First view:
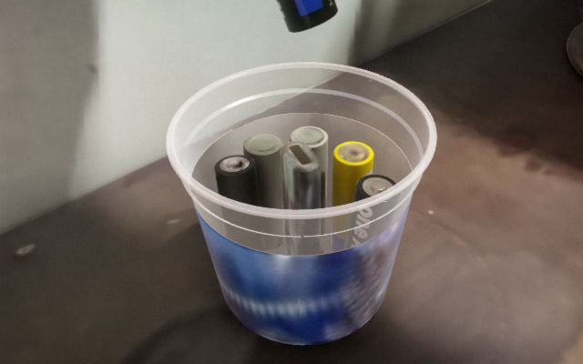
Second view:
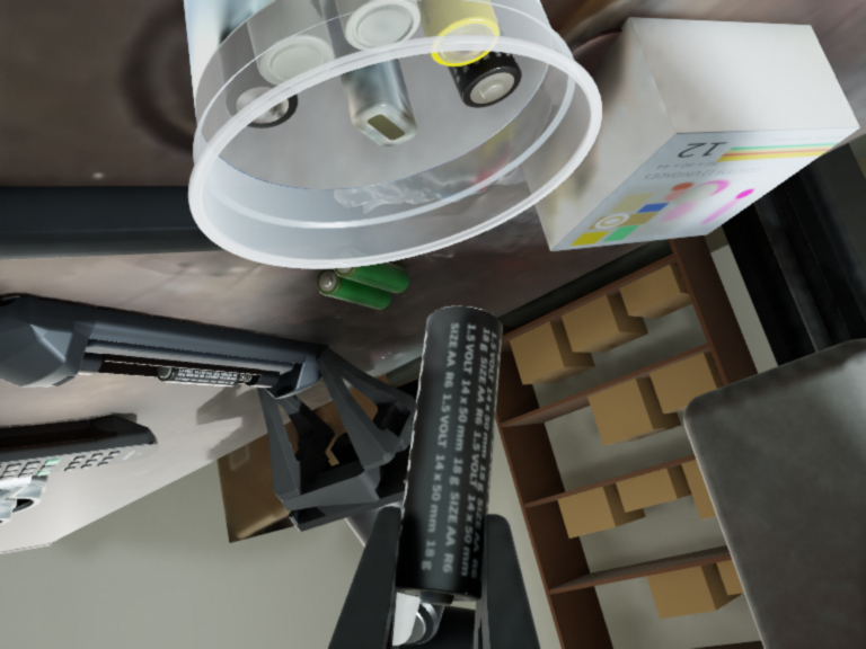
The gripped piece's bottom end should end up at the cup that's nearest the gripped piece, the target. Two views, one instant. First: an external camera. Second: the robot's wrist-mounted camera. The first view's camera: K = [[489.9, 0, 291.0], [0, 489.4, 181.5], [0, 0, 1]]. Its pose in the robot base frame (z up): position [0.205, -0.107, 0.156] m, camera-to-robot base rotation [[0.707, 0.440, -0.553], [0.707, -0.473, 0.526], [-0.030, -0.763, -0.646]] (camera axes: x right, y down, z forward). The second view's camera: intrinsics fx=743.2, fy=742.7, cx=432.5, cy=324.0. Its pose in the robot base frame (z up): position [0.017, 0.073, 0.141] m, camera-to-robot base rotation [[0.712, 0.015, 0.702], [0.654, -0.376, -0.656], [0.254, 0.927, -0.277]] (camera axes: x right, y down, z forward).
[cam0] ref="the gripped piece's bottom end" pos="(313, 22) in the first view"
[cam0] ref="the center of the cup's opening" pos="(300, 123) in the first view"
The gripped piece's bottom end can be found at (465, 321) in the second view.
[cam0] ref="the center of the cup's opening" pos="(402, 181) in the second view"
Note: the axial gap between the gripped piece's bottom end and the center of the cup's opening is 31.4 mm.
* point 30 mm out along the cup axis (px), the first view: (297, 28)
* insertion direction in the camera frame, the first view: [0.03, 0.76, 0.65]
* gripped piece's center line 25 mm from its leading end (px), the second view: (451, 450)
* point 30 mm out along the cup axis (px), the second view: (441, 320)
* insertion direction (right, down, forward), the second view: [-0.25, -0.93, 0.28]
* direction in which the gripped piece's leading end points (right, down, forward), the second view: [0.11, -0.89, 0.44]
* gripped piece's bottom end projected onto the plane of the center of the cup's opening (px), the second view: (423, 175)
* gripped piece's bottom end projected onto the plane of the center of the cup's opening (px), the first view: (313, 121)

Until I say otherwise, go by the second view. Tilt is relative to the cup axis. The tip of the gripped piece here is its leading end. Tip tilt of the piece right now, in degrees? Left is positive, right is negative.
-20°

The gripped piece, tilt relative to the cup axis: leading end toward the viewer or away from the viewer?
away

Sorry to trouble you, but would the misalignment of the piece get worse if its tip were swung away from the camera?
Yes

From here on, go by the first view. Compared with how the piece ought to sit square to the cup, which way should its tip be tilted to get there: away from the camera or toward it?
Away from the camera

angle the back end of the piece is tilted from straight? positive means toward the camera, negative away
-10°
